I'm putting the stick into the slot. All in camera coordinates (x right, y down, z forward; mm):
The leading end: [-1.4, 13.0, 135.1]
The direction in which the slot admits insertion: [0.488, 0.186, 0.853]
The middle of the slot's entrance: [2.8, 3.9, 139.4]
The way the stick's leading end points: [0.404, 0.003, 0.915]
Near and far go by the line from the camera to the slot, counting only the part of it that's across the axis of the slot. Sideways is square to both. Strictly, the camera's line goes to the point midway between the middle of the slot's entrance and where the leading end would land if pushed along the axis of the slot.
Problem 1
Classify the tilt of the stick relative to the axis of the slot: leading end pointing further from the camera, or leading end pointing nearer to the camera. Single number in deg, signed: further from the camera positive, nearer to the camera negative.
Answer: 8
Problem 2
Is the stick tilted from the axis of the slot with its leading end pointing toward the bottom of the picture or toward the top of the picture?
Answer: Up
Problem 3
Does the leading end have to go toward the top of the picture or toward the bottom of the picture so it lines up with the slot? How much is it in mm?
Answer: 10.0 mm up
